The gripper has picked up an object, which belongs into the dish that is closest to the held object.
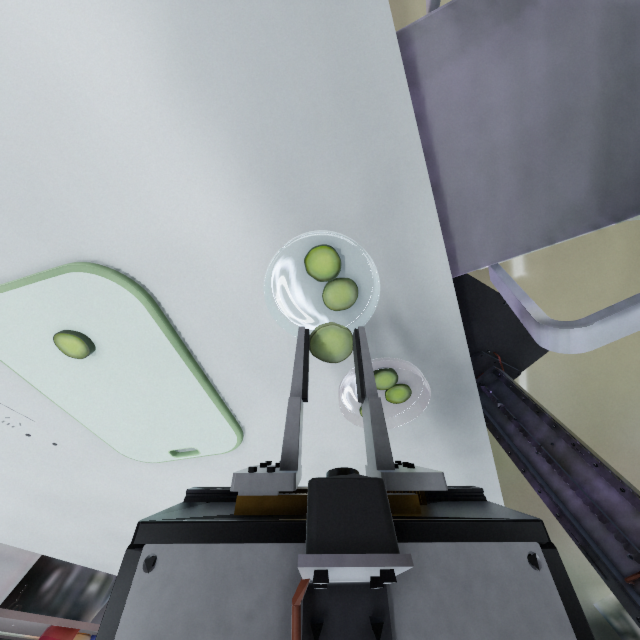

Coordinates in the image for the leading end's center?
[330, 341]
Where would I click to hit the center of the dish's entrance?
[321, 295]
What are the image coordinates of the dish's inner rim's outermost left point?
[266, 297]
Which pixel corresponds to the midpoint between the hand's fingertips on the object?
[331, 332]
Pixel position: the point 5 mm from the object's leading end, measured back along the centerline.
[330, 344]
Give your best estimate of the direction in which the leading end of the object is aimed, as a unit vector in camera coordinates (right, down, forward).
[-0.01, -0.31, 0.95]
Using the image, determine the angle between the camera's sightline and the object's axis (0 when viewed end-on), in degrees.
24
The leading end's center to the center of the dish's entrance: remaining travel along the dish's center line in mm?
37.2 mm
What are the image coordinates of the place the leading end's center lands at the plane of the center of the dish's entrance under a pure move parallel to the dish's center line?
[328, 317]
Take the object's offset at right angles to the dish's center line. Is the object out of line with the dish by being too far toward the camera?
No
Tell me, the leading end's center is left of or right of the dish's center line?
Right
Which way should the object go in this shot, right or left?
It should go left.
